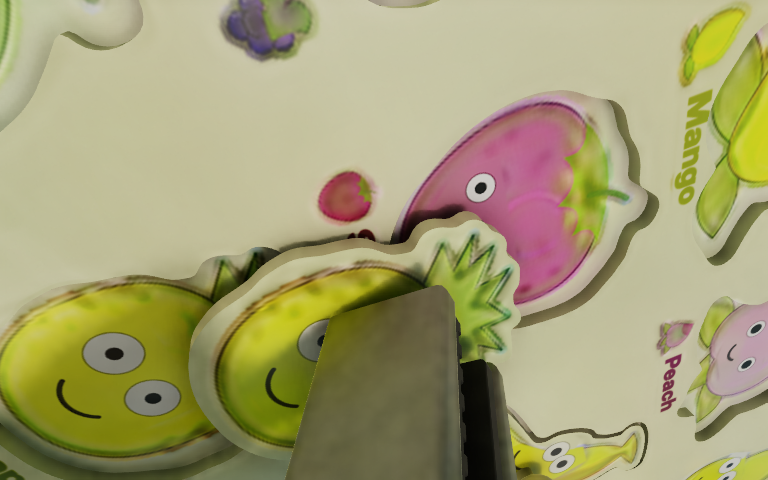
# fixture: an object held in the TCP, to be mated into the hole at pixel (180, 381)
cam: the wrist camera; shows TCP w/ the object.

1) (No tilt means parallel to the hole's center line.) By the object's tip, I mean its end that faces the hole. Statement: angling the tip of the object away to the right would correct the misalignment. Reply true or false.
true
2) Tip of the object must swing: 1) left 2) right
2
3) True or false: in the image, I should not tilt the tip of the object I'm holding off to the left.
True
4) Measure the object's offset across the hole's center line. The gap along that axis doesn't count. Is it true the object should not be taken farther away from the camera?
No
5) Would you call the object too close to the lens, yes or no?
Yes
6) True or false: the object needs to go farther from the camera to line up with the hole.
True
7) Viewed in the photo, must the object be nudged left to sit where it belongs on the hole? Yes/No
Yes
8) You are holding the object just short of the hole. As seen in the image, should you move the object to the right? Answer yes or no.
No
